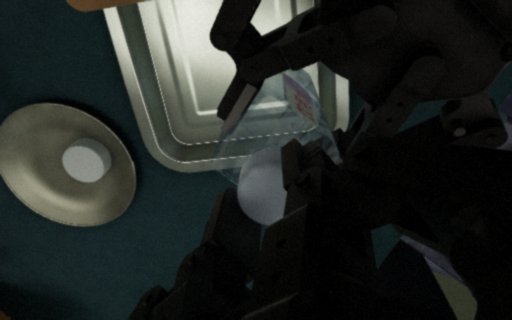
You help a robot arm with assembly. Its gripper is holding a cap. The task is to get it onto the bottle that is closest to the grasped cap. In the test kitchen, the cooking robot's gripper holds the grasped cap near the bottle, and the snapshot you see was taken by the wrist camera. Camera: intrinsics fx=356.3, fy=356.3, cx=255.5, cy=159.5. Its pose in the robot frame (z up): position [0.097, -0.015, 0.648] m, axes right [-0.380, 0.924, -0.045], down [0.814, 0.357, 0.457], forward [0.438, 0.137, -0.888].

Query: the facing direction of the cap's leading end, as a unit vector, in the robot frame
[0.06, 0.03, -1.00]
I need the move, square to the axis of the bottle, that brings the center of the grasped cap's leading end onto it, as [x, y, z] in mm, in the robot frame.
[0.0, 0.3, 0.0]
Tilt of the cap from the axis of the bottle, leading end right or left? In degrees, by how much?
0 degrees
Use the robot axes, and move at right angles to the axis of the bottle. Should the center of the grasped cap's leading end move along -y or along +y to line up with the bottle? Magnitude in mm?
+y, 0.3 mm
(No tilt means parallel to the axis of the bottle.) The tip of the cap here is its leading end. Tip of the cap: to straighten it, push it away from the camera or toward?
Toward
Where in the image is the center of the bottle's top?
(273, 165)
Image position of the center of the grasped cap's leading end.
(273, 178)
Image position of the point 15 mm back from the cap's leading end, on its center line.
(272, 195)
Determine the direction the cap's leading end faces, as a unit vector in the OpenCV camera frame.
[0.05, -0.39, 0.92]
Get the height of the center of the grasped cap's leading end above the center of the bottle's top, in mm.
12.7 mm
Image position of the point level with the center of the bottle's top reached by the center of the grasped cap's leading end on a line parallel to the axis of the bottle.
(273, 165)
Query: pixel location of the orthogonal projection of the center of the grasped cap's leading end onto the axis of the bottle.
(273, 179)
